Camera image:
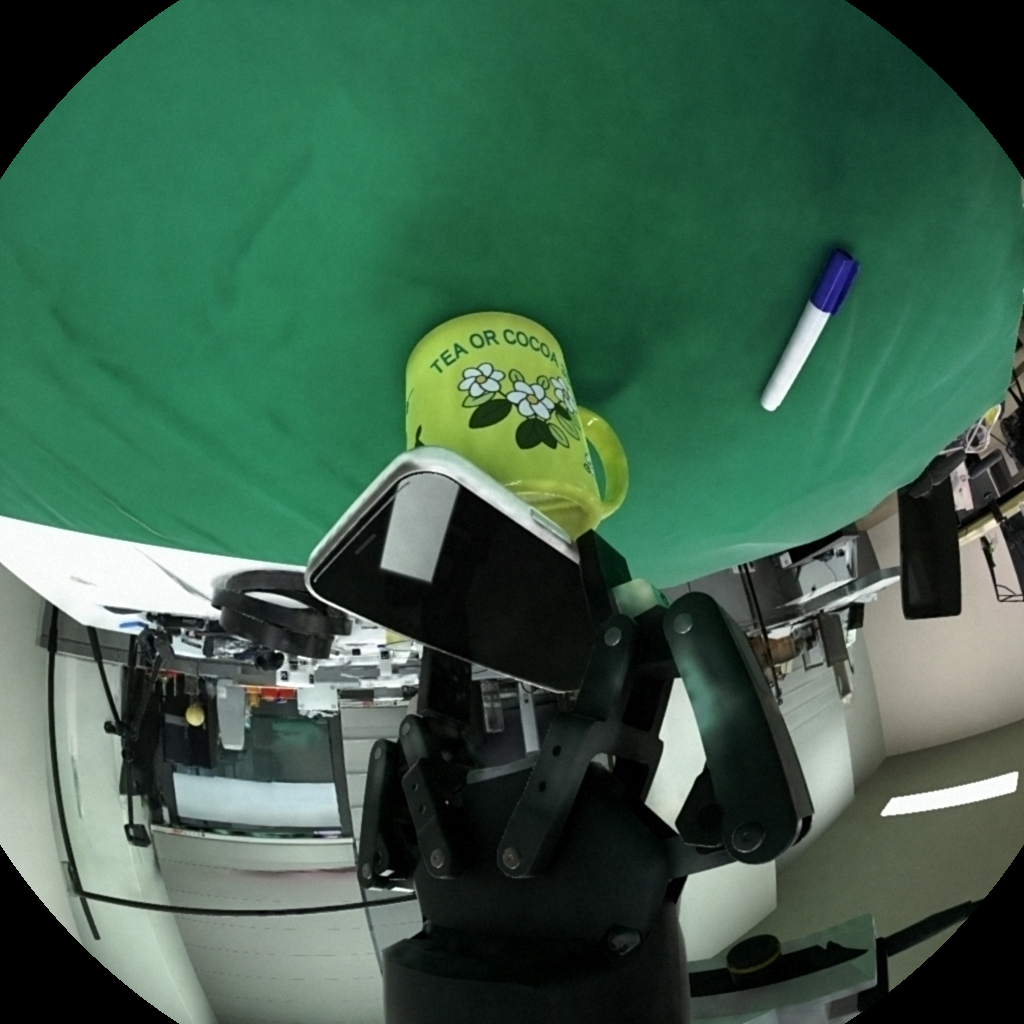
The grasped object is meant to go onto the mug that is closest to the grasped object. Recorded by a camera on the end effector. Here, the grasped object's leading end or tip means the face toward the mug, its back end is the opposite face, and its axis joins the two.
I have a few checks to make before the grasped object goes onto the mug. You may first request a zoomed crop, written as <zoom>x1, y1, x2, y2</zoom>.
<zoom>170, 240, 710, 780</zoom>
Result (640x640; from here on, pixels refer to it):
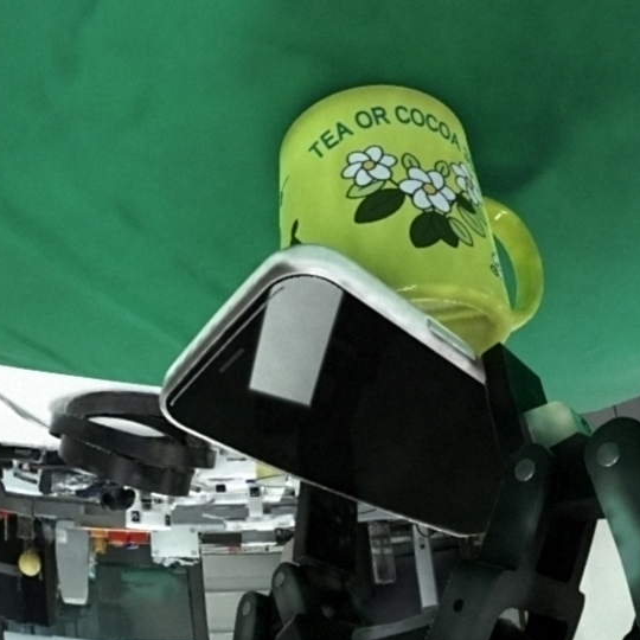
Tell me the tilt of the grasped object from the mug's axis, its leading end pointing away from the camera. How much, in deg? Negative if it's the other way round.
+20
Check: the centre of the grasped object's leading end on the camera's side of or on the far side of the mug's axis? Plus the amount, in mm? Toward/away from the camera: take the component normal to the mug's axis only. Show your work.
Leading end at (395, 415), mug at (399, 349)
Gap along the axis ≈ 28.2 mm
Pushed straight on, it lands at (384, 333)
Its miss has a component of 16.9 px towards the camera
Scale that way ≈ 1.19 px/mm
Offset = 16.9 / 1.19 = 14.2 mm
Answer: Camera's side, 14.2 mm
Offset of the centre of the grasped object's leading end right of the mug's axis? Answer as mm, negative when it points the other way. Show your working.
Leading end at (395, 415), mug at (399, 349)
Gap along the axis ≈ 28.2 mm
Pushed straight on, it lands at (384, 333)
Its miss has a component of 12.7 px left
Scale that way ≈ 2.9 px/mm
Offset = 12.7 / 2.9 = 4.4 mm
Answer: -4.4
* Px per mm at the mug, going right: 2.8
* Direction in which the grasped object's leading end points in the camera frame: [-0.08, -0.68, 0.72]
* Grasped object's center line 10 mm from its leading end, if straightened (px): (399, 446)
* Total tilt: 20 degrees
